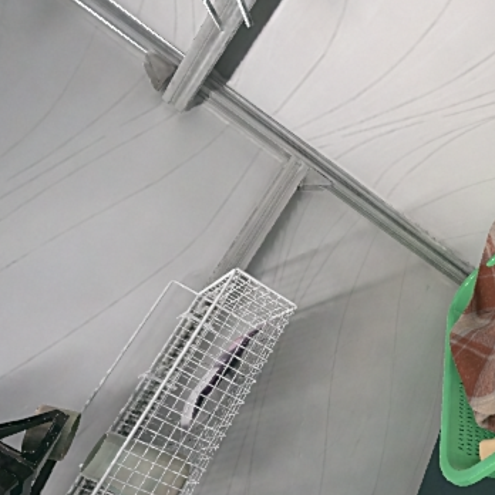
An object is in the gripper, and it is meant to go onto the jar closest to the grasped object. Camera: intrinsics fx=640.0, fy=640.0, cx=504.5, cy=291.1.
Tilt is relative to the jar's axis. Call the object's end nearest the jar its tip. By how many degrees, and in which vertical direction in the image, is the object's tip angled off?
12° up
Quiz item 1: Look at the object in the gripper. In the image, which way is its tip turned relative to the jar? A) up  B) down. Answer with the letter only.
A
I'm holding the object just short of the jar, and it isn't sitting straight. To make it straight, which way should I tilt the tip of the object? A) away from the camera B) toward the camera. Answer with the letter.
A
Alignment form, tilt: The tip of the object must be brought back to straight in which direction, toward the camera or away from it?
The tip must be brought back 11° away from the camera.
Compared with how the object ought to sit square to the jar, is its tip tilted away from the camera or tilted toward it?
Toward it
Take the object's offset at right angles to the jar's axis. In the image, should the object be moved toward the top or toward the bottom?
Bottom
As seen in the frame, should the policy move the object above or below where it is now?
Below
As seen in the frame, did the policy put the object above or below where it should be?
Above
